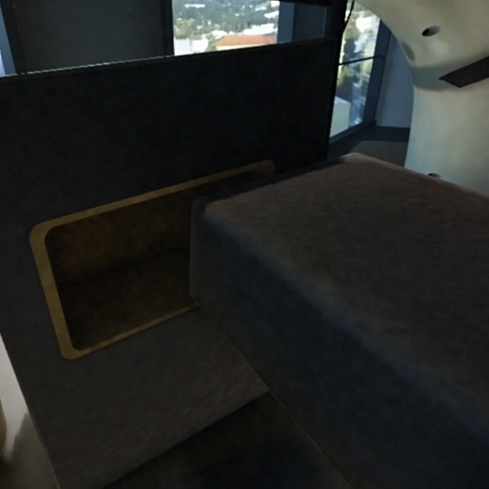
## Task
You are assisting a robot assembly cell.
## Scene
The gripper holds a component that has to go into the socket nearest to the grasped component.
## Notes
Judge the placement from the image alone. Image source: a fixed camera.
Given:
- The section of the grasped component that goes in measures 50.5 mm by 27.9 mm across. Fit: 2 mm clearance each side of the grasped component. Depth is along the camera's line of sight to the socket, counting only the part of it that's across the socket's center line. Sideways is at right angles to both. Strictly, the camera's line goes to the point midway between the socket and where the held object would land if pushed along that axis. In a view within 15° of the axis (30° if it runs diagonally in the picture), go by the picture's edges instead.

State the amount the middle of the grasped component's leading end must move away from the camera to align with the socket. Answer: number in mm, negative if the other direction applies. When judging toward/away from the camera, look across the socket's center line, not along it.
-18.7
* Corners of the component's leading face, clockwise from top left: (187, 196), (352, 149), (327, 236), (185, 292)
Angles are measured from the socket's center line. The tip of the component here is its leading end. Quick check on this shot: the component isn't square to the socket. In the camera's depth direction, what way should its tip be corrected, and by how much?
Away from the camera, 4.1°
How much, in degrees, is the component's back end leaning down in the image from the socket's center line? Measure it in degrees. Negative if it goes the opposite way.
5.5
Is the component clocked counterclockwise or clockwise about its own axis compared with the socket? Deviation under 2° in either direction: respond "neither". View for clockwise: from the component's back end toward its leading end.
neither
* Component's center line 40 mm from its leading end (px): (456, 337)
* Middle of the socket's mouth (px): (173, 256)
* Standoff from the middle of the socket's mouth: 2.1 mm
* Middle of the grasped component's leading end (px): (270, 220)
